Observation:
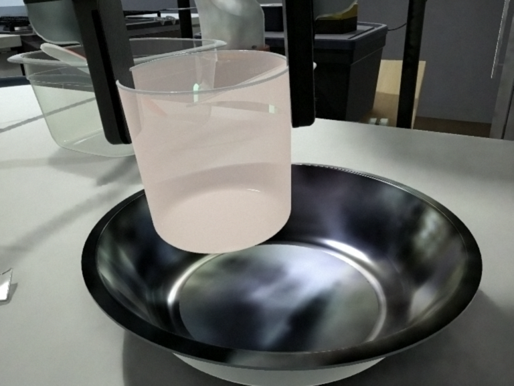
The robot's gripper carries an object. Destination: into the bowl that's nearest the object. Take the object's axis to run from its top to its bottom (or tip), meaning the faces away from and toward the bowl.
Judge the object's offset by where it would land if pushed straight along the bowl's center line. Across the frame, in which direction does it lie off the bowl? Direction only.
left
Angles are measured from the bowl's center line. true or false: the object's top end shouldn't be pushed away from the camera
false
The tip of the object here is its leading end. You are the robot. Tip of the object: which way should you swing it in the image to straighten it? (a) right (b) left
b
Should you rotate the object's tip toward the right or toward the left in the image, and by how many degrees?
Toward the left, 3°
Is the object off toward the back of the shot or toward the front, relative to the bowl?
Toward the front
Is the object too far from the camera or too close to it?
Too close to the camera, by 10.1 mm.
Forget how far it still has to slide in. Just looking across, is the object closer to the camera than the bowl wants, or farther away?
closer
